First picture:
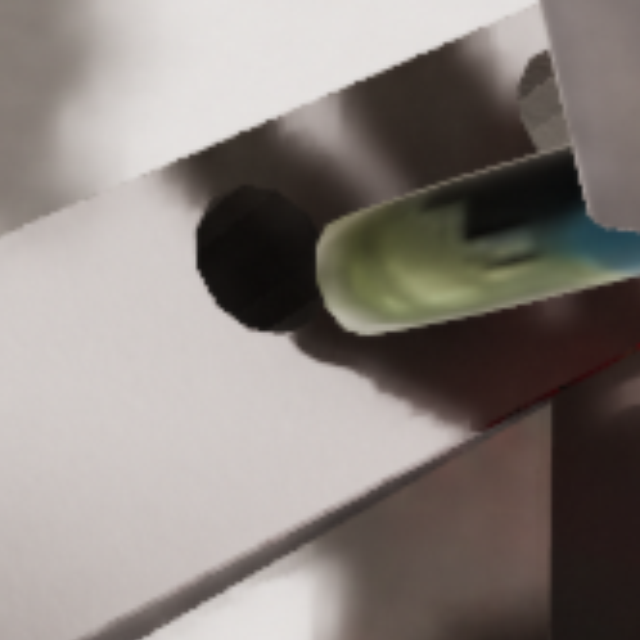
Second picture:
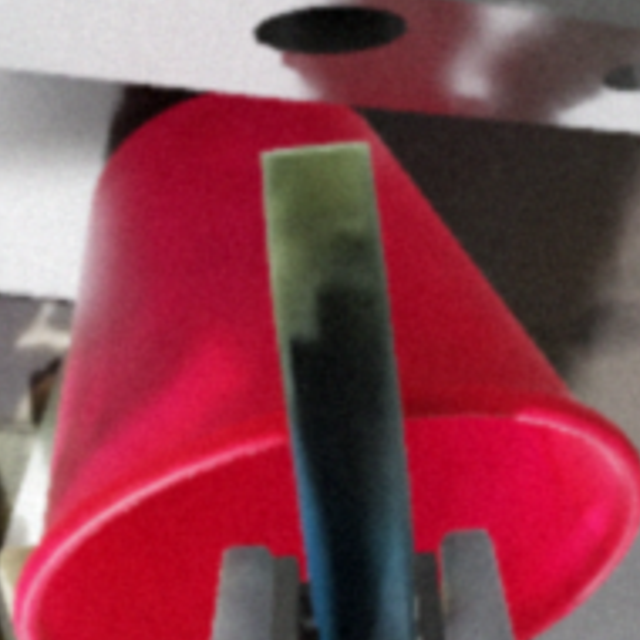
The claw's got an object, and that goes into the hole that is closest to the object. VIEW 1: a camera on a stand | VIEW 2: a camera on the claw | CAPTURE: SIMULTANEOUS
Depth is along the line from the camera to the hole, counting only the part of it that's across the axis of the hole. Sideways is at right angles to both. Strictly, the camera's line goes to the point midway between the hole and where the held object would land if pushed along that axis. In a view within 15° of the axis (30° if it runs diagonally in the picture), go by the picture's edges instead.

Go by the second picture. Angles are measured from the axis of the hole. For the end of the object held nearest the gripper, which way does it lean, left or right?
right
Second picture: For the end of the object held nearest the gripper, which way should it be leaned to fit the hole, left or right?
left
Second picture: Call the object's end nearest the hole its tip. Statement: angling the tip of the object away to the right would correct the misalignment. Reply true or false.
true
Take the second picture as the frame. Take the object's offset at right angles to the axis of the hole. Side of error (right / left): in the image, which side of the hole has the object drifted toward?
Left
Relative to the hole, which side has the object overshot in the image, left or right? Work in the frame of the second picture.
Left
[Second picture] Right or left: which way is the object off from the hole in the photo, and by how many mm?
Left, 1.5 mm
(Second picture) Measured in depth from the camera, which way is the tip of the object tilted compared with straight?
Toward the camera
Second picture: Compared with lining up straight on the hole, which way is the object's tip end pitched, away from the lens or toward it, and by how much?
Toward the lens, 17.3°
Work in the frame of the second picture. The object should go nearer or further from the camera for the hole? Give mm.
Nearer, 5.2 mm.
